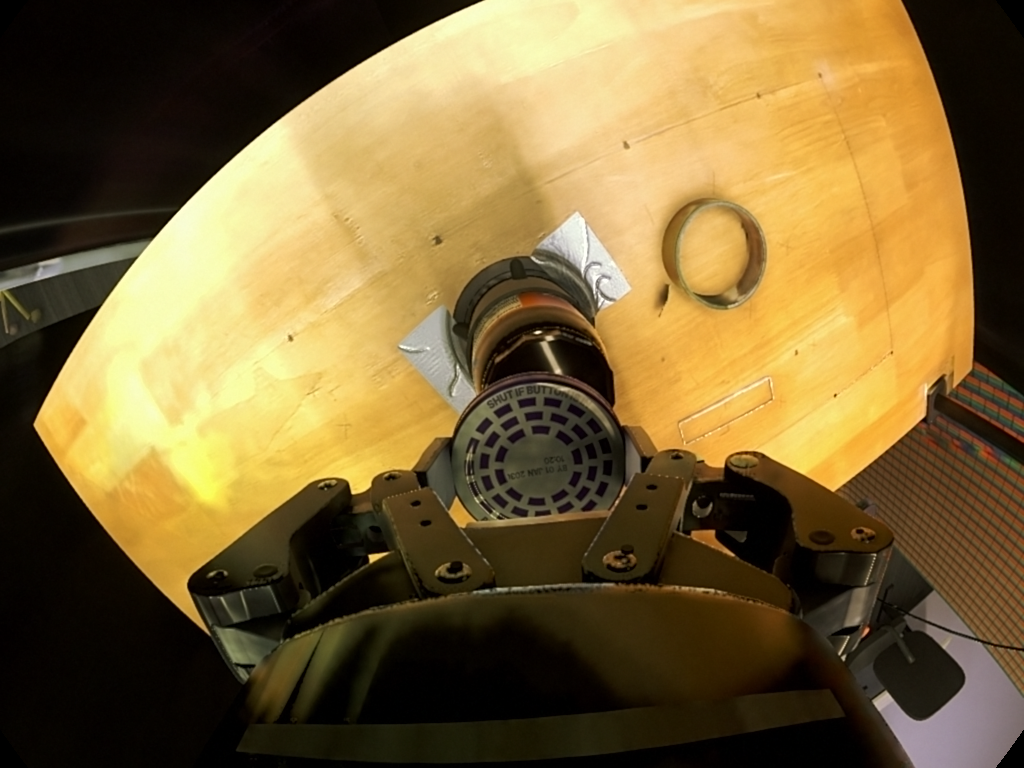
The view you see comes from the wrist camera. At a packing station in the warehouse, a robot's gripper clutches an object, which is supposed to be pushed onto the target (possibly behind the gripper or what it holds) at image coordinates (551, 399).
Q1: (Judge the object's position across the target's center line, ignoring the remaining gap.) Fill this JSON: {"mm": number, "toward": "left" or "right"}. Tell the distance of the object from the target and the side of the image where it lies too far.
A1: {"mm": 12.0, "toward": "left"}
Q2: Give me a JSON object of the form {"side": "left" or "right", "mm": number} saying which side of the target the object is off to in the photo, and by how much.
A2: {"side": "left", "mm": 12.0}
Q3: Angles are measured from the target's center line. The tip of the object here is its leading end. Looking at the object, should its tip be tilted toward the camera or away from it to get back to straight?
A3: toward
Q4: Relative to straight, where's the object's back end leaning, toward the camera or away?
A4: It's leaning toward the camera.
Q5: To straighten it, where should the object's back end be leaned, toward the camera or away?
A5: It should be leaned away from the camera.
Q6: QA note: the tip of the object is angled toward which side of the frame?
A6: Right
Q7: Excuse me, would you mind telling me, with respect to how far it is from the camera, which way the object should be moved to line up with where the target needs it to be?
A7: Nearer the camera
